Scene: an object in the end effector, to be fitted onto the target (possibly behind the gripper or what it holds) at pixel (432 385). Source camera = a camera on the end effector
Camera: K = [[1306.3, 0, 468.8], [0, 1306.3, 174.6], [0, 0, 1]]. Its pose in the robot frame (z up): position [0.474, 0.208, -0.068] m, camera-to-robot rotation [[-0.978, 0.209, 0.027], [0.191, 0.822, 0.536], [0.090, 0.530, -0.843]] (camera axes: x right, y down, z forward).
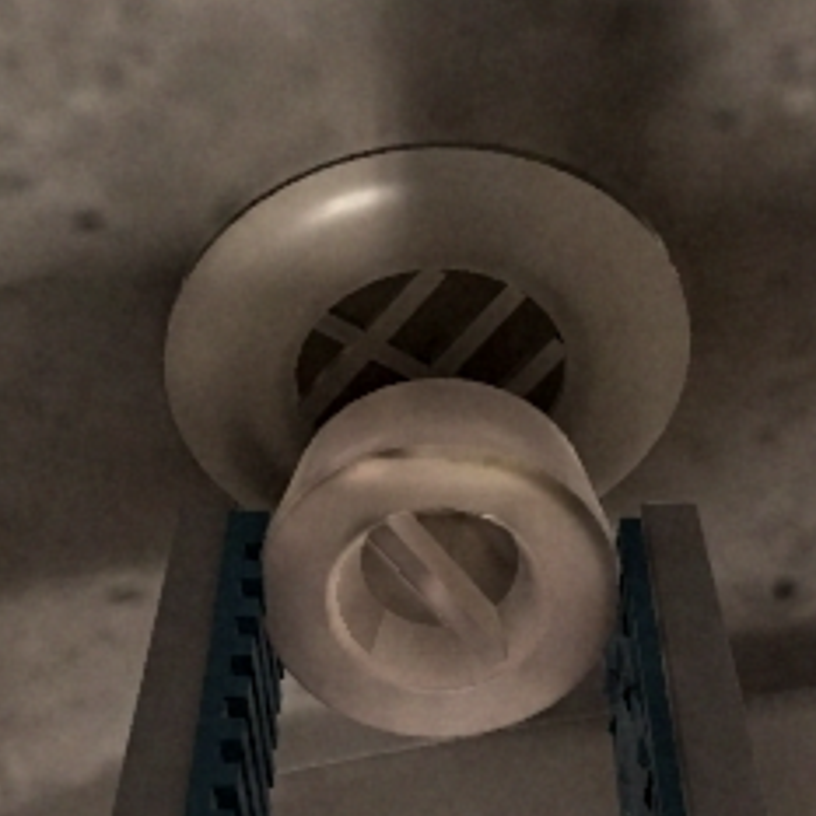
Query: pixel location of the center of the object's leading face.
(440, 502)

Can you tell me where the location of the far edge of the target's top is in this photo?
(449, 555)

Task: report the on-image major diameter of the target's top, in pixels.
498 px

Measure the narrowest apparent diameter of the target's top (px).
376 px

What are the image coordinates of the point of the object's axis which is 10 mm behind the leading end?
(439, 560)

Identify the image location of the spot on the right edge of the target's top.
(677, 359)

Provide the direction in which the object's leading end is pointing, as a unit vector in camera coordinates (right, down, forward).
[-0.02, -0.36, 0.93]

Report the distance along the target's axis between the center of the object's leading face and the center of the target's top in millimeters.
7.1 mm

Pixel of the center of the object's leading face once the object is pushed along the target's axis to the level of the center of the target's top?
(435, 455)

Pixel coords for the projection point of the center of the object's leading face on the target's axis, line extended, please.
(437, 430)

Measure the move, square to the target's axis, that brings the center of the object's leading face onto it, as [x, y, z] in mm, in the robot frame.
[-1.9, -10.3, 0.0]

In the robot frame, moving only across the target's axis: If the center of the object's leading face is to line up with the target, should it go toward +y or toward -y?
-y

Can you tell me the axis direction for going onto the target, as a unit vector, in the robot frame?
[0.00, 0.00, -1.00]

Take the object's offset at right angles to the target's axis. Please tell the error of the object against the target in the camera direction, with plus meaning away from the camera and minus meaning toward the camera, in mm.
+10.5 mm

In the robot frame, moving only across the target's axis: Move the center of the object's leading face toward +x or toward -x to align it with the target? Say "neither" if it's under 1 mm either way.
-x

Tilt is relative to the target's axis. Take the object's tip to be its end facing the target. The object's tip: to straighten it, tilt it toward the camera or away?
Toward, by 11°.

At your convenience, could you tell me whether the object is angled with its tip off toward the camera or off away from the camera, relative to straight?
Away

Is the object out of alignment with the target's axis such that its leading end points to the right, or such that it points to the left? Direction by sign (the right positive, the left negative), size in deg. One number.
+3

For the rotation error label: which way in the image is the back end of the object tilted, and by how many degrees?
Left, 3°
